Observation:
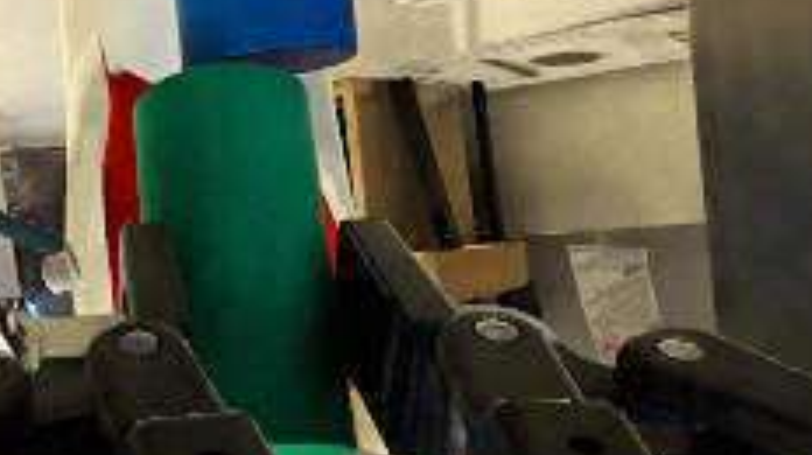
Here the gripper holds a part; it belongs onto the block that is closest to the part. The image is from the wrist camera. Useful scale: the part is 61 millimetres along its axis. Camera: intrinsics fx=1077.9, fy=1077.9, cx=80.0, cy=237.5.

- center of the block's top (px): (268, 66)
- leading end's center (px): (219, 104)
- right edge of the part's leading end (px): (307, 92)
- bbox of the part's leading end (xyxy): [133, 59, 307, 141]
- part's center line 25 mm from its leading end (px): (234, 240)
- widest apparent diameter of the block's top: 178 px
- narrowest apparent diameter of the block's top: 28 px
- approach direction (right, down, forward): [-0.09, -1.00, 0.02]
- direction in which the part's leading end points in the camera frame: [-0.05, -0.93, 0.35]
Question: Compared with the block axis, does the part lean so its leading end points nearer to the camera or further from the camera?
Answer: further
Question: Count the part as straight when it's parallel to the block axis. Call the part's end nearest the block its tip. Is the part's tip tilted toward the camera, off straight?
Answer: No.
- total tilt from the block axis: 19.8°
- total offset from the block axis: 8.8 mm
